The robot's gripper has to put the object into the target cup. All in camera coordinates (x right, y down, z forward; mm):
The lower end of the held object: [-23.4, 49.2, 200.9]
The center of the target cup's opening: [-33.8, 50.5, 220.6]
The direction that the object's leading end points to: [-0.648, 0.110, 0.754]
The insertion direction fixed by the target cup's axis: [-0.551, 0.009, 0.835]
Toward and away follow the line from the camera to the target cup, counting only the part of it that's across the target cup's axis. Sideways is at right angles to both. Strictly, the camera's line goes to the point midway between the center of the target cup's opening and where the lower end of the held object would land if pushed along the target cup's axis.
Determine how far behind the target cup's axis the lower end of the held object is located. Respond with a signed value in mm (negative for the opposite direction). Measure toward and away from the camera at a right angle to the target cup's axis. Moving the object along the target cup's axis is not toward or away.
-2.5
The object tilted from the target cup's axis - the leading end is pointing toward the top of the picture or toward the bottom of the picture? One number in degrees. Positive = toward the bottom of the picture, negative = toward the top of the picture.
+8
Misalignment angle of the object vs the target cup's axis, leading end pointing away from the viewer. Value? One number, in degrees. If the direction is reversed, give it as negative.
-4
